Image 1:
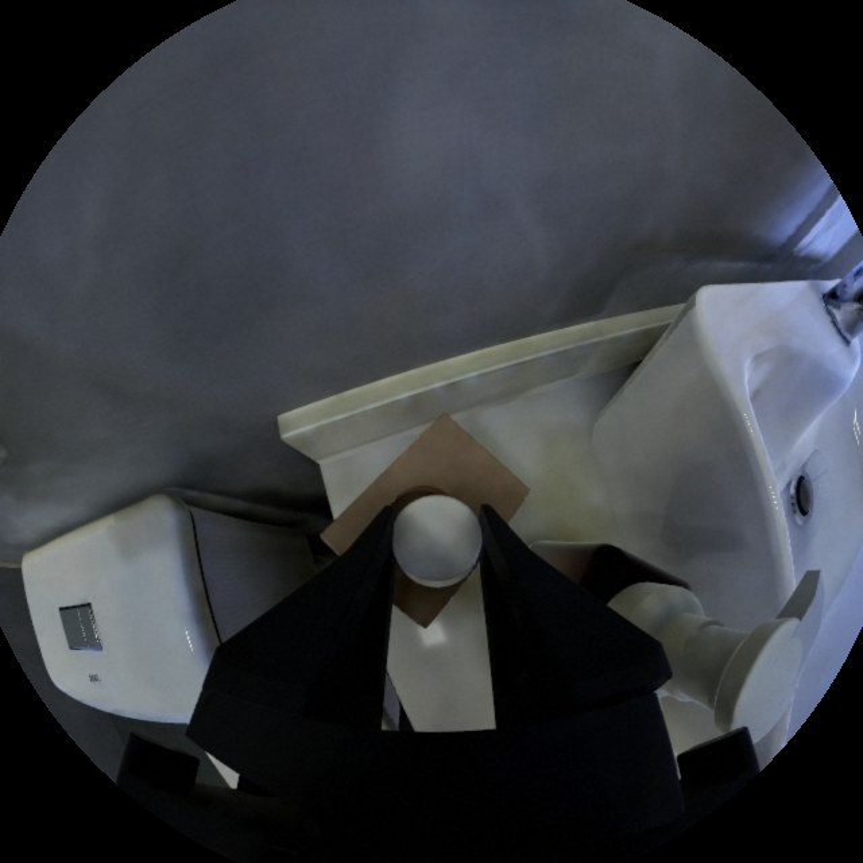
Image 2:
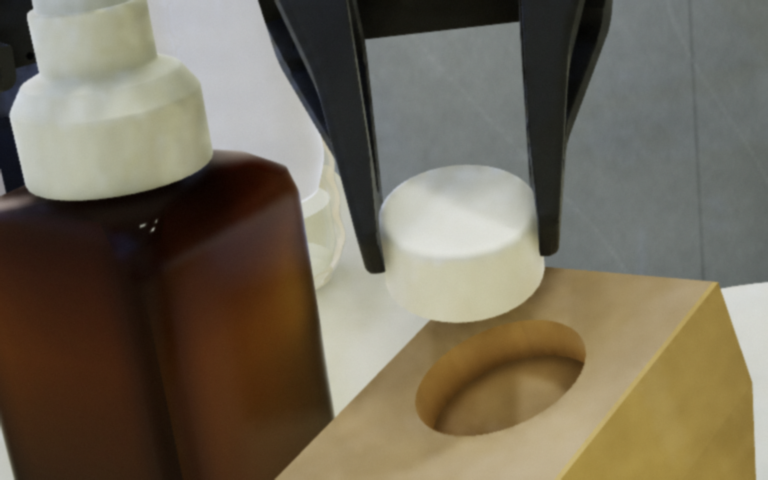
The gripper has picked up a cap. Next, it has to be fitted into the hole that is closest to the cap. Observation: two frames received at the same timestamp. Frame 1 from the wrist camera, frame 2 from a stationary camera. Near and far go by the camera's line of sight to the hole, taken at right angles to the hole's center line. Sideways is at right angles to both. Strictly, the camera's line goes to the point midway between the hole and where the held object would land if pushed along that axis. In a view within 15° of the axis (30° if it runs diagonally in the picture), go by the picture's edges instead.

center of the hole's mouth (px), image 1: [426, 523]
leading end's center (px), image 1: [436, 546]
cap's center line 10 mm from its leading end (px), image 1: [436, 539]
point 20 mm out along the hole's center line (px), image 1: [438, 515]
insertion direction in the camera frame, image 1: [-0.25, 0.42, 0.87]
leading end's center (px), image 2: [464, 270]
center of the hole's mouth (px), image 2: [499, 375]
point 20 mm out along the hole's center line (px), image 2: [461, 290]
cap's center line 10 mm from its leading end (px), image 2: [459, 229]
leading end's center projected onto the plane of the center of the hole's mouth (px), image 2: [496, 342]
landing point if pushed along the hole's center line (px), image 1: [425, 550]
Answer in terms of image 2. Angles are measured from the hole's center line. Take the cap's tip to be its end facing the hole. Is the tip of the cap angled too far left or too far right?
Too far left
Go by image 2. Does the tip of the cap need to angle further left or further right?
Further right
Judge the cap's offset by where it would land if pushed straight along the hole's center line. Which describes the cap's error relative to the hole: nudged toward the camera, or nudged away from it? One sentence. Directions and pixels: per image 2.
It's nudged away from the camera.
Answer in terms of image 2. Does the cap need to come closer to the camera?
Yes.
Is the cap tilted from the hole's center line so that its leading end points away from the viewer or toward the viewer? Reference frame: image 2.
away
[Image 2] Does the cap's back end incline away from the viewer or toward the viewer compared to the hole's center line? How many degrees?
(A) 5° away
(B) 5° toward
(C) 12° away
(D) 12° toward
D
